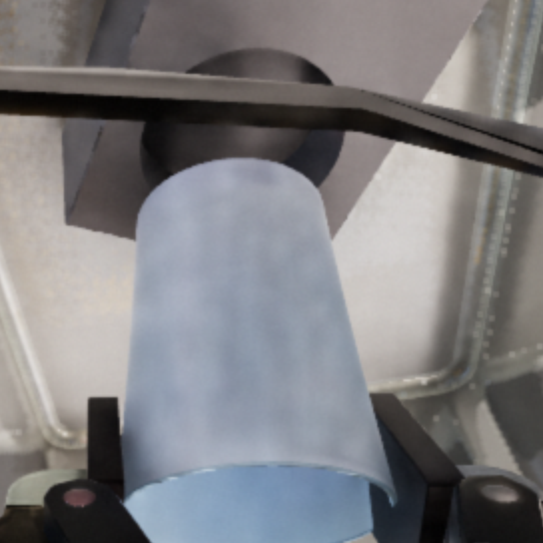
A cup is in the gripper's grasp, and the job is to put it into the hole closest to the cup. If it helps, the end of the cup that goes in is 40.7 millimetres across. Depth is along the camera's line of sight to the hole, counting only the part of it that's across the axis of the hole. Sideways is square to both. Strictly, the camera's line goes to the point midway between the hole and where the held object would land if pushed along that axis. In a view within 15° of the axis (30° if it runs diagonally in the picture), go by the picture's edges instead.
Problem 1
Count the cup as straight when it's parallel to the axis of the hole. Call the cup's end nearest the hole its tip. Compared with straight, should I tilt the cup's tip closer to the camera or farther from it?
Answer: Farther from the camera.
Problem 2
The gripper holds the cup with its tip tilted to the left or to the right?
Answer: The tip is tilted to the right.
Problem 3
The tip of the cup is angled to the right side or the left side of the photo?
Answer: It is angled to the right side.
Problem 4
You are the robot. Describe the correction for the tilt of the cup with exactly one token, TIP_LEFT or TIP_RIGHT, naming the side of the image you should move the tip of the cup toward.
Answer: TIP_LEFT
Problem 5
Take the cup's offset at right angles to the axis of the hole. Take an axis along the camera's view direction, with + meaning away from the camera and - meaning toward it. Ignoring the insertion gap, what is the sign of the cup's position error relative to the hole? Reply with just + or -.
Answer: +
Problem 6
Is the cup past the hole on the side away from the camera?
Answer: Yes
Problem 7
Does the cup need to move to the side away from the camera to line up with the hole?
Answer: No
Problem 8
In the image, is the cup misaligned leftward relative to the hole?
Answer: Yes
